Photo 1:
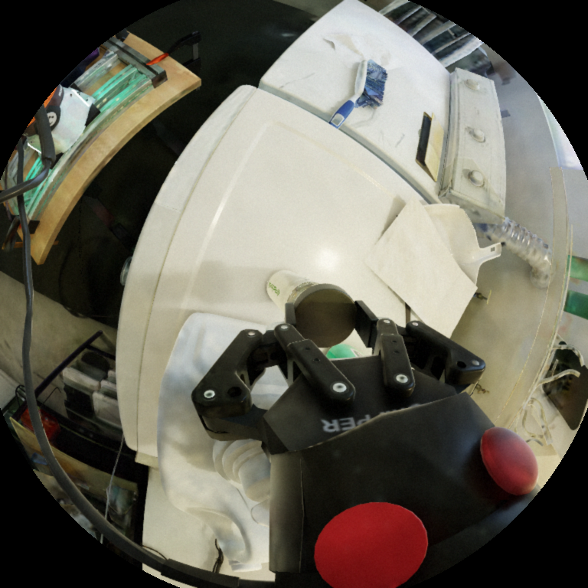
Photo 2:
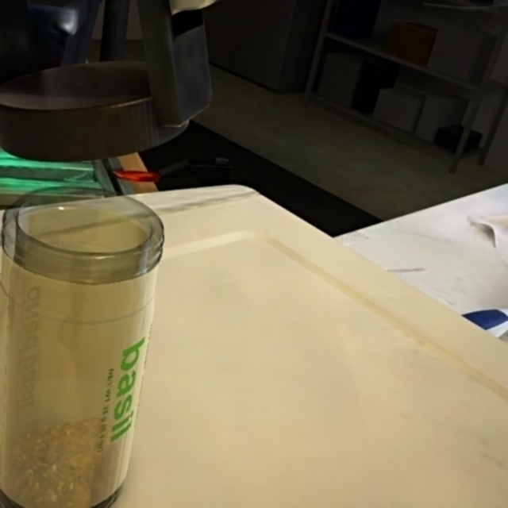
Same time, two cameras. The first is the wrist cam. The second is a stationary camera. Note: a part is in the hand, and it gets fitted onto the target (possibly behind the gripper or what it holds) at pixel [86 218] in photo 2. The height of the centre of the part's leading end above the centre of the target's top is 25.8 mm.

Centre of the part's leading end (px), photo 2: (96, 129)
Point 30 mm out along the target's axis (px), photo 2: (96, 118)
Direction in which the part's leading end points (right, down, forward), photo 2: [0.05, 0.88, 0.48]
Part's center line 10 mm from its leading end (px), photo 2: (90, 93)
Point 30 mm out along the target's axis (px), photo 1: (326, 318)
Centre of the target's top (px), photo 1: (312, 307)

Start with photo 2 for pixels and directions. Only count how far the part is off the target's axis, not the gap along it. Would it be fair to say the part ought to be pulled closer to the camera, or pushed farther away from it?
pulled
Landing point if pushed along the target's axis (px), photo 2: (87, 213)
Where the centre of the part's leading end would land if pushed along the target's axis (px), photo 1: (311, 305)
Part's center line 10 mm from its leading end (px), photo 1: (325, 318)
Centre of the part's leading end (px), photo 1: (323, 313)

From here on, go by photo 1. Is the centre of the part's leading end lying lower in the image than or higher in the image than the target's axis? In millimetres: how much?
Higher, 2.9 mm

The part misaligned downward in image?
No
